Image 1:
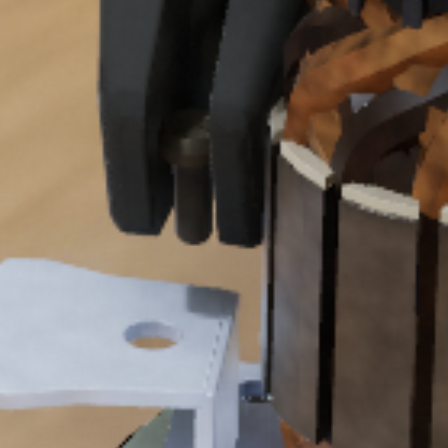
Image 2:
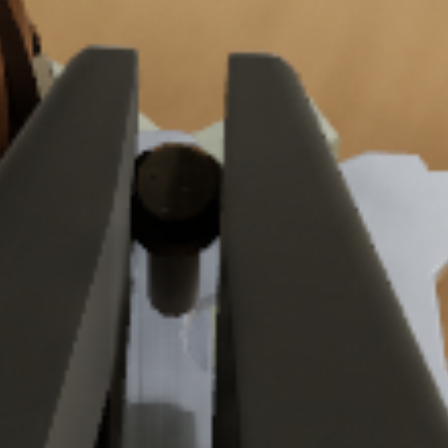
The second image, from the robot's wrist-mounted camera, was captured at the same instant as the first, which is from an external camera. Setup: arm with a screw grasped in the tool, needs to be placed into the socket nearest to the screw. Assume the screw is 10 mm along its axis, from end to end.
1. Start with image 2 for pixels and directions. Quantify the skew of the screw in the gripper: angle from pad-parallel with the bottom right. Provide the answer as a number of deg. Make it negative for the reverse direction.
0.0

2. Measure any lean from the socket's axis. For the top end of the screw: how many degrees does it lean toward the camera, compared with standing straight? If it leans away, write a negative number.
-5.6°

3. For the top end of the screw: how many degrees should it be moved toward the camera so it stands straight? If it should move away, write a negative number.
+5.6°

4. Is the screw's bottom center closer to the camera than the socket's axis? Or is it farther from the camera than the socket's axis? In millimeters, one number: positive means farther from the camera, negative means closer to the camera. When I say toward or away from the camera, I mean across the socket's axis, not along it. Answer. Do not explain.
-2

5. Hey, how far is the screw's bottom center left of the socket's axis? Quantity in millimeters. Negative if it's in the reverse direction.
3

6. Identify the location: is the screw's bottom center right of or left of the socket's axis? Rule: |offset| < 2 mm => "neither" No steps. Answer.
left

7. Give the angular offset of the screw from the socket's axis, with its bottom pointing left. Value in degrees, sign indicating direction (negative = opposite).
0.9

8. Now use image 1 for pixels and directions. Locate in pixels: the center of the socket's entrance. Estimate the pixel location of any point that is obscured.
(152,334)

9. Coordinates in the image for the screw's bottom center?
(194,236)

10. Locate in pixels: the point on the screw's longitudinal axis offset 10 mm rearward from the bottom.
(192,122)

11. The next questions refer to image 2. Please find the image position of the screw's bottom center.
(173,296)

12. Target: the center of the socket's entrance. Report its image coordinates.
(222,332)

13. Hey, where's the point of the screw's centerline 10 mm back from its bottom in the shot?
(175,180)

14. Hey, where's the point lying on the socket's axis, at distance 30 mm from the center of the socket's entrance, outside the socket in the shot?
(228,32)

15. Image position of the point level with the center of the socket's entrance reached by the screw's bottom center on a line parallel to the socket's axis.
(174,362)

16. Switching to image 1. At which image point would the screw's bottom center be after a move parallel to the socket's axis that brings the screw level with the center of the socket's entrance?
(192,327)

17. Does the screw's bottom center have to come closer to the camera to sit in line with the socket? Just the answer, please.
yes

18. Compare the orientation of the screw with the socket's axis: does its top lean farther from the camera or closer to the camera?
closer

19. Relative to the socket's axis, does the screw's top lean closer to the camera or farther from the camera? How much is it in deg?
5.4° closer
